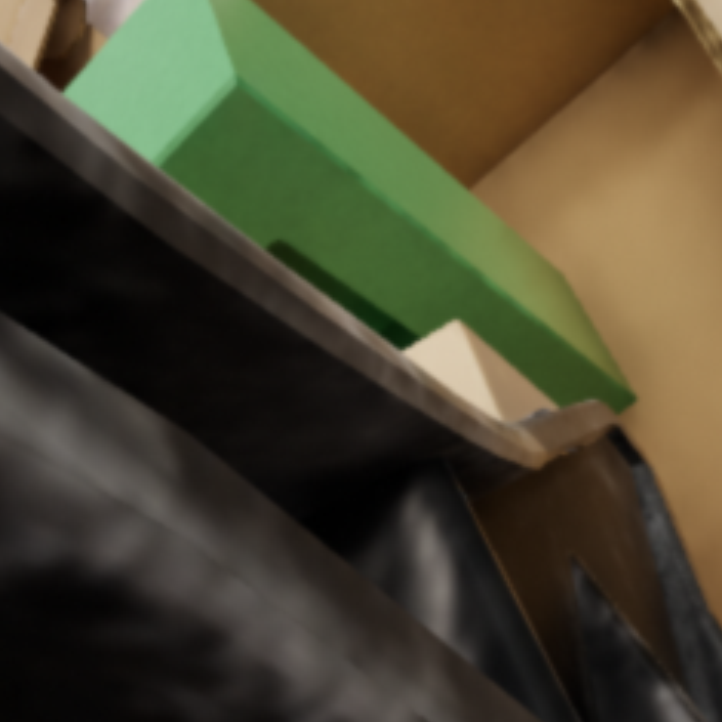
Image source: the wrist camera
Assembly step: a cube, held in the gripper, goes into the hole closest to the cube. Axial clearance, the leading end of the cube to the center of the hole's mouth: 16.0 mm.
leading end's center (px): [406, 430]
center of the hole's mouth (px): [281, 397]
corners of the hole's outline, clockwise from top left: [80, 426], [277, 236], [468, 371], [284, 522]
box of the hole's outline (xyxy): [80, 236, 468, 522]
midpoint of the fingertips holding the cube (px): [424, 465]
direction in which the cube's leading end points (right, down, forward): [-0.28, -0.83, 0.49]
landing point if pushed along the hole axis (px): [371, 341]
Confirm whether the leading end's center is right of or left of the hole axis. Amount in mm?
right, 13.2 mm
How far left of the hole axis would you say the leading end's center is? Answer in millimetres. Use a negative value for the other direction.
-13.2
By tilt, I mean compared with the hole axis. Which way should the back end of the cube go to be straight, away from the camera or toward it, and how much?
Toward the camera, 13 degrees.
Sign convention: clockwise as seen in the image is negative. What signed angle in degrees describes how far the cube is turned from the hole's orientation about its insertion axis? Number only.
-7
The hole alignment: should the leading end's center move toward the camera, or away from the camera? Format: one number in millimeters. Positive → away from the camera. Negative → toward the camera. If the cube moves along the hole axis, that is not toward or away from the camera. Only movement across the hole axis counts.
4.4
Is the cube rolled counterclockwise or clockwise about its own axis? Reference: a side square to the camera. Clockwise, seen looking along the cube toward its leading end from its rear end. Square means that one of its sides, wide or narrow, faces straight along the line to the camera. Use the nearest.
counterclockwise
